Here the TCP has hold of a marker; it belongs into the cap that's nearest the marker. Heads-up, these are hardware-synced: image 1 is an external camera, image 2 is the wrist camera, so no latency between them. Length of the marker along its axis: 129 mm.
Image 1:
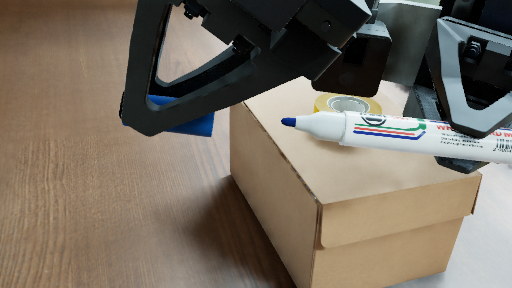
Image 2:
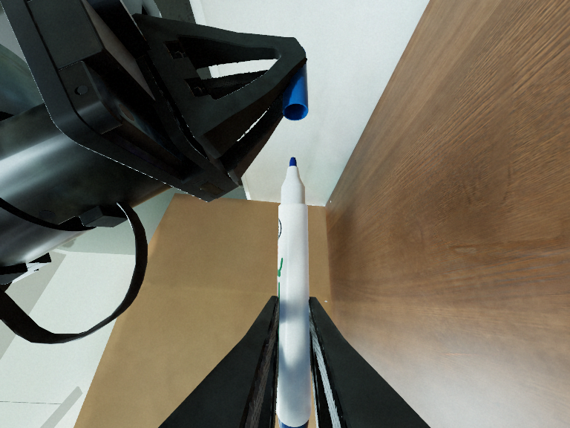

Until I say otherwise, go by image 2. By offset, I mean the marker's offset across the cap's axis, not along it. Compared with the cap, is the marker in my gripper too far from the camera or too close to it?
It's too close to the camera.
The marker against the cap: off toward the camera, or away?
toward the camera
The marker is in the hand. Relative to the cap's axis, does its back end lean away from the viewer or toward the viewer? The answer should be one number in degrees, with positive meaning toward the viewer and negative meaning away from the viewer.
+0.4
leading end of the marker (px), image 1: [280, 120]
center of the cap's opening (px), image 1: [213, 120]
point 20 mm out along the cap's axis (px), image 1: [259, 125]
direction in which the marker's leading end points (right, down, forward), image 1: [-0.99, -0.11, -0.06]
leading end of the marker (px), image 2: [293, 156]
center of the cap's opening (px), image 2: [295, 112]
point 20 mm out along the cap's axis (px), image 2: [295, 143]
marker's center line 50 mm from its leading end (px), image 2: [293, 248]
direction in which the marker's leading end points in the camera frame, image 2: [0.01, -0.99, 0.14]
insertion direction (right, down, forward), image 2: [-0.01, -0.99, 0.13]
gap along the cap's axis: 29.4 mm
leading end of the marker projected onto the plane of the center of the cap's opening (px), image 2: [292, 108]
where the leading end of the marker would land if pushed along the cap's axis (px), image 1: [214, 112]
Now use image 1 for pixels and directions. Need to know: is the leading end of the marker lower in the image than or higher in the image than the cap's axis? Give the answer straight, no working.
higher
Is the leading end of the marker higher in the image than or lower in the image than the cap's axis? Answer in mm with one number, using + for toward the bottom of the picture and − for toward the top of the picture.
-3.2
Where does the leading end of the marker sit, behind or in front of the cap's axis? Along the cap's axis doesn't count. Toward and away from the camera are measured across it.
behind
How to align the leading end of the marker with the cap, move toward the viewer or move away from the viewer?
toward
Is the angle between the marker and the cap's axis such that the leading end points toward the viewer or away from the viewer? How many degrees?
0.0°
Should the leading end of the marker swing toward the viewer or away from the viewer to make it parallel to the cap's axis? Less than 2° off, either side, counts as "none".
none
